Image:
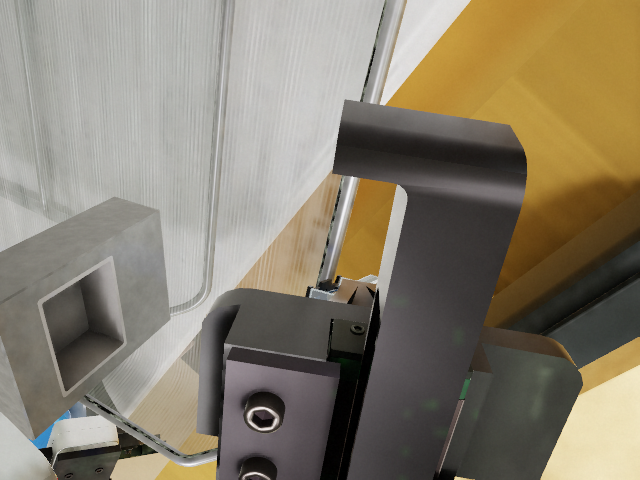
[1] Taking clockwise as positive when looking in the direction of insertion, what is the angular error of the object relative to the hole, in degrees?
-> 21°

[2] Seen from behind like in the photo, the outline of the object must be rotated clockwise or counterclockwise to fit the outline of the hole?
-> counterclockwise

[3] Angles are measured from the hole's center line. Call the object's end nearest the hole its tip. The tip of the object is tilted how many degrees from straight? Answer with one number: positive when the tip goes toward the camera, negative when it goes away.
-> -4°

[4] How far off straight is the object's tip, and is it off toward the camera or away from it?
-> 4°, away from the camera

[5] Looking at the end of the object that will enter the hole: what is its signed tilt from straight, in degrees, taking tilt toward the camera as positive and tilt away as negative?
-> -4°

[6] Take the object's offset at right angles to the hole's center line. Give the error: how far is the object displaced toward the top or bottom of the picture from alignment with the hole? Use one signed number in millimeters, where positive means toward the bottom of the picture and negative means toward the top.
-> -30.2 mm

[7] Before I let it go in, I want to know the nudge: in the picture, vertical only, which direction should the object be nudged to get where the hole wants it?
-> Down

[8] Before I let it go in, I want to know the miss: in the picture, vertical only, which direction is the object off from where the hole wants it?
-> Up

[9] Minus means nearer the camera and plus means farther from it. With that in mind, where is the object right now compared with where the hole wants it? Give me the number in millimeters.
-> +2.4 mm

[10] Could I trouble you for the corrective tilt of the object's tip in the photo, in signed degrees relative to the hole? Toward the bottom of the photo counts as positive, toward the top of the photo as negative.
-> +3°

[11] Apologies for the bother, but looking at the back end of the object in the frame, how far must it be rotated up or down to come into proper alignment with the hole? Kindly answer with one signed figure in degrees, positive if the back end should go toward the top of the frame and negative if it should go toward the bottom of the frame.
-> +3°

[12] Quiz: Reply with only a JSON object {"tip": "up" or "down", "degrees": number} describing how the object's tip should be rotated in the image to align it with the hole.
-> {"tip": "down", "degrees": 3}
